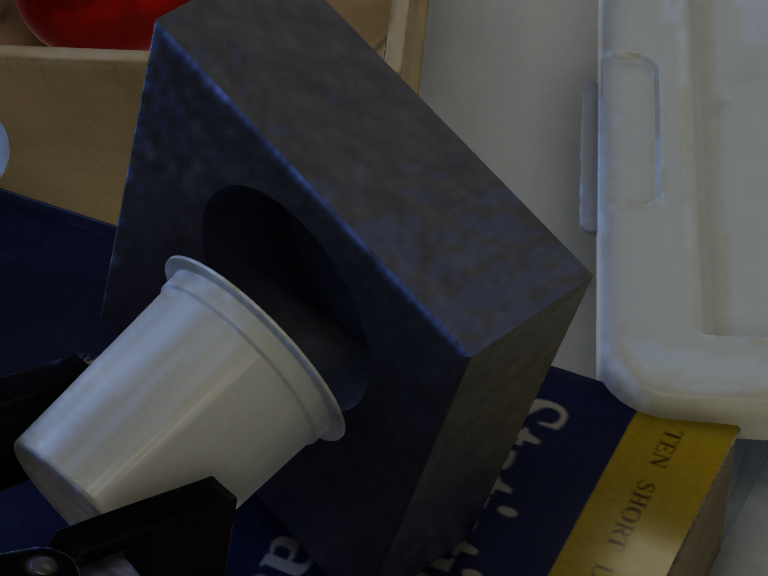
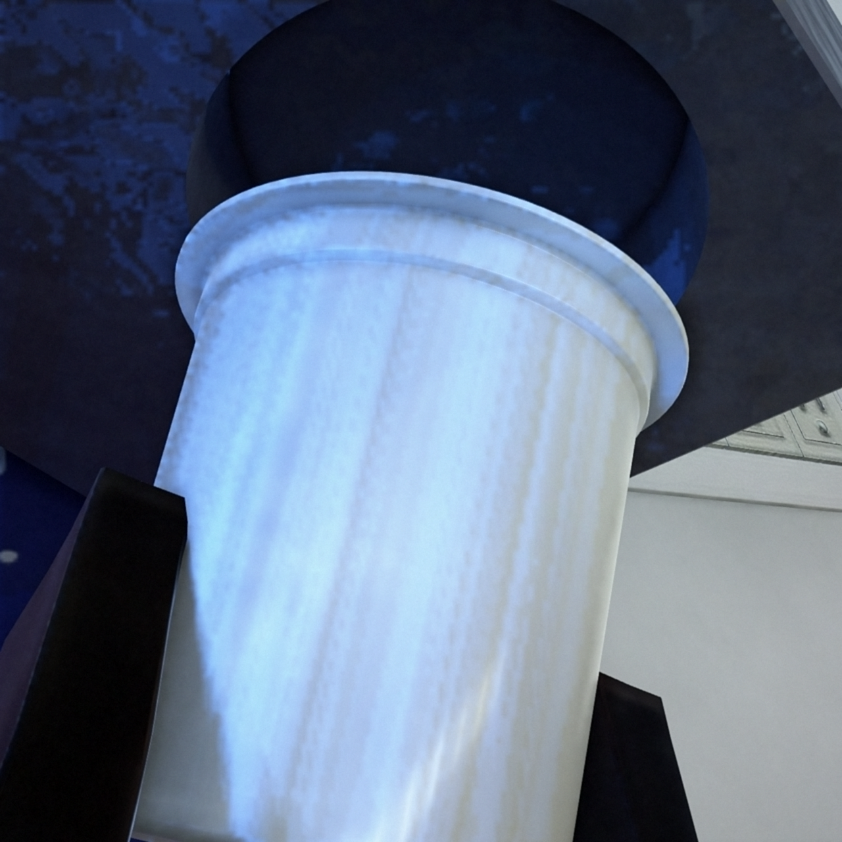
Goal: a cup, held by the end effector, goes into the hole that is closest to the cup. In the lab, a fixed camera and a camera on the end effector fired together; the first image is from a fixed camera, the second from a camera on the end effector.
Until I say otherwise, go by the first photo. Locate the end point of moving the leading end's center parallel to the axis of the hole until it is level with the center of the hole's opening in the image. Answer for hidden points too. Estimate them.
(291, 325)
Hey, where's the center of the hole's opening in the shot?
(283, 300)
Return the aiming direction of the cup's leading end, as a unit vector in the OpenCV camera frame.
[0.68, -0.67, 0.30]
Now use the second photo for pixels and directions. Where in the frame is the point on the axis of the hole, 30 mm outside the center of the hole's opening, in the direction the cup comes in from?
(414, 479)
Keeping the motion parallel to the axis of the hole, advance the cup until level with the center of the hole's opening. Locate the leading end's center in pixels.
(433, 279)
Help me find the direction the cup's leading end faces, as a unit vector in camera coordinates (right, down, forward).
[0.20, -0.88, 0.43]
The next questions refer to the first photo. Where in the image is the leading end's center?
(255, 347)
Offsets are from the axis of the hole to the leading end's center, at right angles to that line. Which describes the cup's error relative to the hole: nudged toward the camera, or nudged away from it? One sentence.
It's nudged away from the camera.
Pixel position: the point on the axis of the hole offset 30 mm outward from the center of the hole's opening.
(162, 375)
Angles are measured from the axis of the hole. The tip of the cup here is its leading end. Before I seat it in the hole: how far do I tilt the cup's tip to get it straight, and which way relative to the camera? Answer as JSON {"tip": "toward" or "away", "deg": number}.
{"tip": "away", "deg": 11.5}
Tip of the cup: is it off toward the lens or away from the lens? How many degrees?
Toward the lens, 11.5°
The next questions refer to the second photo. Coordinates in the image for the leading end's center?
(426, 342)
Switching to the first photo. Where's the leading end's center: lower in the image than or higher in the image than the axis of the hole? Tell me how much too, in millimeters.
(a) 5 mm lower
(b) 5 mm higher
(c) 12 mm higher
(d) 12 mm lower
a
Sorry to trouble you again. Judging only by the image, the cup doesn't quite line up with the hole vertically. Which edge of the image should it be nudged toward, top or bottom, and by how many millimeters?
Top, 5 mm
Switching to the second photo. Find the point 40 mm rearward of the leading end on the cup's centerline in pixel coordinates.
(325, 780)
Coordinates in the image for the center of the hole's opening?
(442, 234)
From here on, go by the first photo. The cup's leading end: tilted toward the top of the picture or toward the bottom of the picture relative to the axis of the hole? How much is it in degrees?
up, 11.7°
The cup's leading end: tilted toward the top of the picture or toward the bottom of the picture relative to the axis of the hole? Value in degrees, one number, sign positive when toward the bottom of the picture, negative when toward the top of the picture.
-11.7
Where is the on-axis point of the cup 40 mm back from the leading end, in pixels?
(107, 491)
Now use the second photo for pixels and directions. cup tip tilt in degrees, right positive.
5.4
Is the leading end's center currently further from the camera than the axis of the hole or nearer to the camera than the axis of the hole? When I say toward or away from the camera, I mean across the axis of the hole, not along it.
further
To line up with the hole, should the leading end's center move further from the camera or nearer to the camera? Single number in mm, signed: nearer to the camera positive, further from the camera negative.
6
